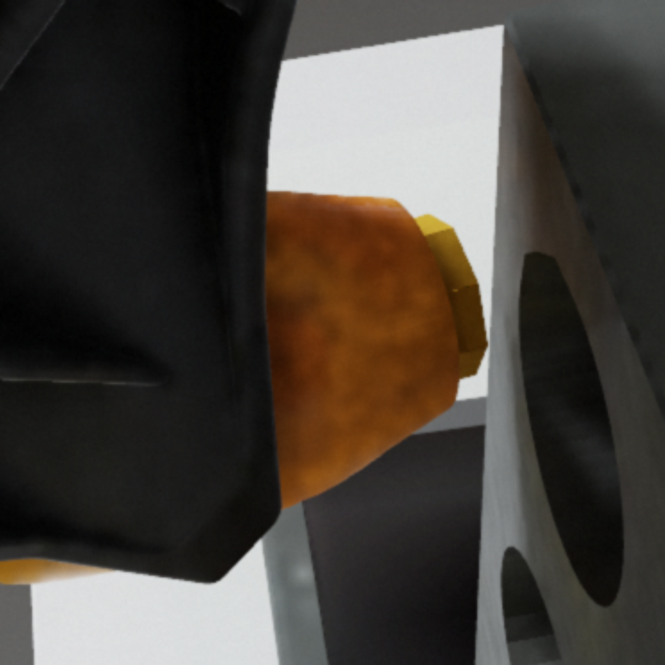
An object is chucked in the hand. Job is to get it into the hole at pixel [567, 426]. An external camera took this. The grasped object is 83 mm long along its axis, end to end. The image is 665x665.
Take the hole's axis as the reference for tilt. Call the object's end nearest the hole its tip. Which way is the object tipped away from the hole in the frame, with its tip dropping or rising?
rising
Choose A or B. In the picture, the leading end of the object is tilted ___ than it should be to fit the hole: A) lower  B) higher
B
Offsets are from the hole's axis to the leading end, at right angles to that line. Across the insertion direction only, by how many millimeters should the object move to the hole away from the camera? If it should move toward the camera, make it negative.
-12 mm
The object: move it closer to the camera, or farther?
Closer
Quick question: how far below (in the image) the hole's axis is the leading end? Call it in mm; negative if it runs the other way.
-17
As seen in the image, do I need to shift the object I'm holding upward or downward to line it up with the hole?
downward
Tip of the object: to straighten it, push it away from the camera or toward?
Toward
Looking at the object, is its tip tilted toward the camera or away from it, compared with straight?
away
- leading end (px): [453, 293]
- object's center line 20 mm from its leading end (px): [284, 340]
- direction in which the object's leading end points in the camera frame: [0.96, -0.27, 0.09]
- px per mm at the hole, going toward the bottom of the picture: 9.4
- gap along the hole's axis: 7 mm
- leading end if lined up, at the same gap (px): [501, 439]
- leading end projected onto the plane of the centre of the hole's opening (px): [516, 281]
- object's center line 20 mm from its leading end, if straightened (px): [278, 329]
